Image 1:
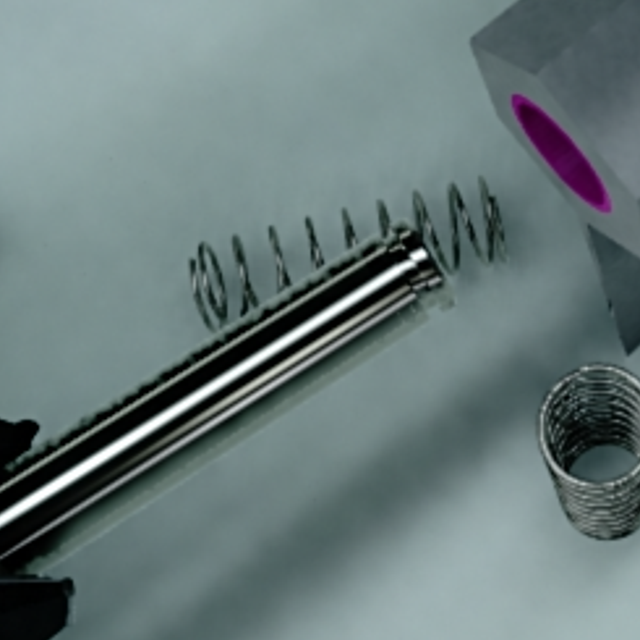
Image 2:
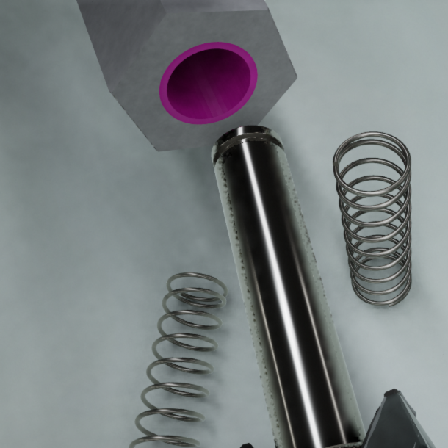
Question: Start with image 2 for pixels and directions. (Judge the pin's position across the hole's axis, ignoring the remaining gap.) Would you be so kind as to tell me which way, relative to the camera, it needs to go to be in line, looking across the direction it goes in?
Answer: Away from the camera
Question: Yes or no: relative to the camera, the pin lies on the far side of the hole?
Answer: No
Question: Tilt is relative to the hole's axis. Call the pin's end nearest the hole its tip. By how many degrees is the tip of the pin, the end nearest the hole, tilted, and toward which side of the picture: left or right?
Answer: 9° to the right
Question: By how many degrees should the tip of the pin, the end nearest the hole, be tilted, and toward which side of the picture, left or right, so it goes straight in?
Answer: 9° to the left
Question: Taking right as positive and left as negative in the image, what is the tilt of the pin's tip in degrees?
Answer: 9°
